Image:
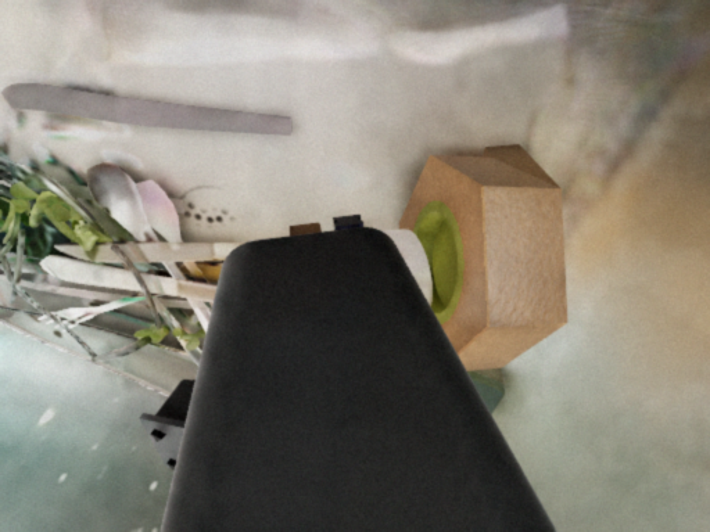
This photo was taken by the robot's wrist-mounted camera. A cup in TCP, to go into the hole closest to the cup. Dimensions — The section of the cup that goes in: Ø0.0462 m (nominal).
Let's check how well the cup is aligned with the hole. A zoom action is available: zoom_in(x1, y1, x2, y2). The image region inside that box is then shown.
zoom_in(330, 130, 580, 380)
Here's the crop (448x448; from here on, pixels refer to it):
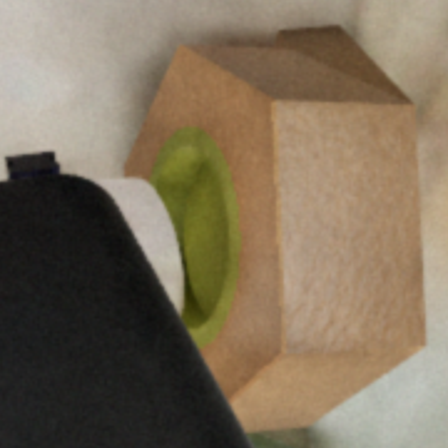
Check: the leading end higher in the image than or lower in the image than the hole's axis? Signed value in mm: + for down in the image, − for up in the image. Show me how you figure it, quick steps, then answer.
Leading end at [151, 255], hole at [184, 238]
Gap along the axis ≈ 9.1 mm
Pushed straight in, it lands at [181, 254]
Its miss has a component of 16.2 px down in the image
Scale that way ≈ 3.58 px/mm
Offset = 16.2 / 3.58 = 4.5 mm
So: 4.5
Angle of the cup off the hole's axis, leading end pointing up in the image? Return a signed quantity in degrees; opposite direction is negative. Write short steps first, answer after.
Leading end at [151, 255]
10 mm back along its center line: [117, 262]
If it were straight, that would be at [117, 256]
The difference has a component of 6.4 px down in the image
At about 3.64 px/mm, that's 6.4 / 3.64 = 1.8 mm
Its rear end leans asin(1.8 / 10) = 10° that way, so its leading end points up in the image
So: 10
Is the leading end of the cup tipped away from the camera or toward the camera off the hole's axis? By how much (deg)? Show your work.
If it were straight, the cup would be seen about 68° from end-on
It's seen about 70° from end-on
Its rear end leans 70 - 68 = 2° away from the camera, so its leading end points toward the camera
So: toward, 2°
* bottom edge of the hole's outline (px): [186, 329]
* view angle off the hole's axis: 65°
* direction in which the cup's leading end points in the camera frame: [0.96, -0.19, 0.21]
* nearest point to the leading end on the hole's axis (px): [153, 238]
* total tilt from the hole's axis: 10°
